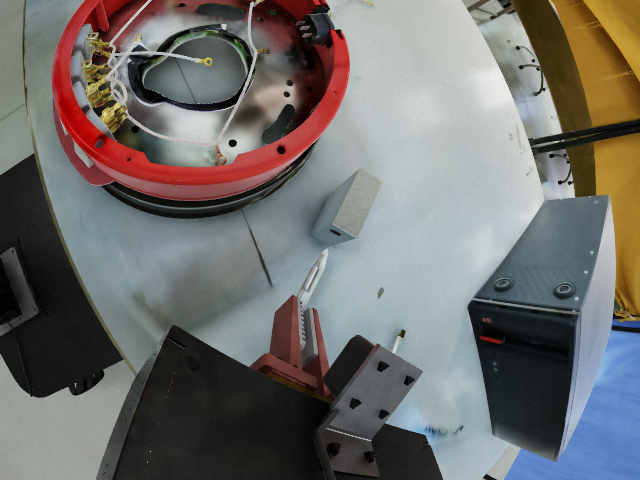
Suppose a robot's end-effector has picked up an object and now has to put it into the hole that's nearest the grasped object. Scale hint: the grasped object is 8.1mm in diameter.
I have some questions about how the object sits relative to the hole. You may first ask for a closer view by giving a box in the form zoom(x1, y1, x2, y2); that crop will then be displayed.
zoom(280, 200, 380, 300)
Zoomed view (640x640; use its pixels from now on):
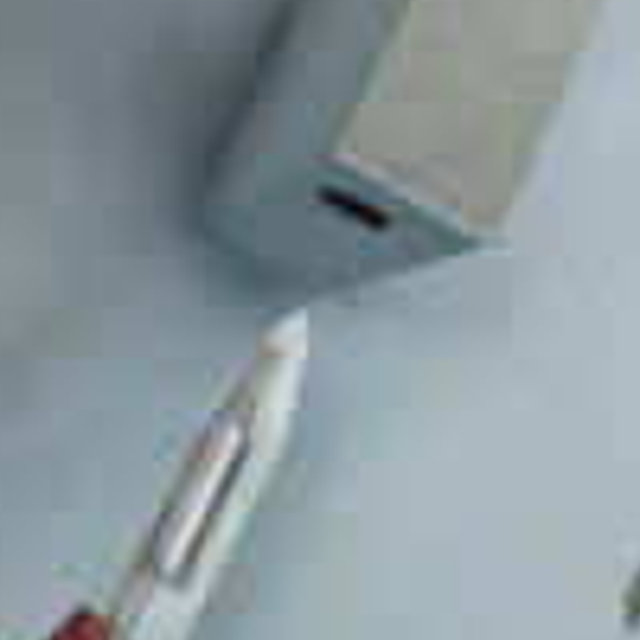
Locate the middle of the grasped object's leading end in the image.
(303, 313)
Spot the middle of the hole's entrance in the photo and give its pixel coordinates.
(354, 208)
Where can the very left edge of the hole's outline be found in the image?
(318, 190)
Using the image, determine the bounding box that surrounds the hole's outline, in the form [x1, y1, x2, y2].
[318, 188, 391, 228]
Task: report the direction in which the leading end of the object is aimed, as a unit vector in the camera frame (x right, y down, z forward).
[0.43, -0.81, 0.41]
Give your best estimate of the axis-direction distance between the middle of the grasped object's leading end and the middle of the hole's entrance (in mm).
13.2 mm
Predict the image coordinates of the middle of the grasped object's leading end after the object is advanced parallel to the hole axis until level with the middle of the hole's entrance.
(354, 209)
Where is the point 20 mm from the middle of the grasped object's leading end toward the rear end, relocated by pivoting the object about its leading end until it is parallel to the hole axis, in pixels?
(222, 475)
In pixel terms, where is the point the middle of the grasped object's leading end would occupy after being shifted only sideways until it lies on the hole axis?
(303, 312)
